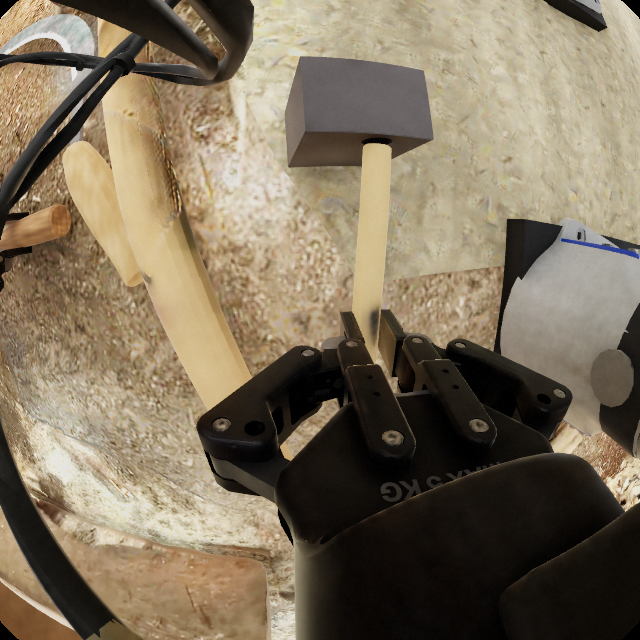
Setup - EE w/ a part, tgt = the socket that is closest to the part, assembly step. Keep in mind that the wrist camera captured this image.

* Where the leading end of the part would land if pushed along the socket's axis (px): (376, 139)
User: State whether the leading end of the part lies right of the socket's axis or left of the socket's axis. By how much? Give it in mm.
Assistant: Left, 0.1 mm
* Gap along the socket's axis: 2.9 mm
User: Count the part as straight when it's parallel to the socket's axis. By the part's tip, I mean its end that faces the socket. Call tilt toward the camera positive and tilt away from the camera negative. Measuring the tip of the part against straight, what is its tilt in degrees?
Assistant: +5°
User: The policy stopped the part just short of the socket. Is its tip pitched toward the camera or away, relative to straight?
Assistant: Its tip is pitched toward the camera.
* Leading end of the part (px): (377, 145)
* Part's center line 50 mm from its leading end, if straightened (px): (383, 244)
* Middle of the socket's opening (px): (376, 141)
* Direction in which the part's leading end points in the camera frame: [-0.01, -0.92, -0.39]
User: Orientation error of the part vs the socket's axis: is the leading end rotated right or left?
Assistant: Right
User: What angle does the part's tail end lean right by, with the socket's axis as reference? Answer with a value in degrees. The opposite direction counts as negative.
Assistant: -5
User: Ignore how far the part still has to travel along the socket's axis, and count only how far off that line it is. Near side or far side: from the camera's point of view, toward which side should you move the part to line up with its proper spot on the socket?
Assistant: Far side
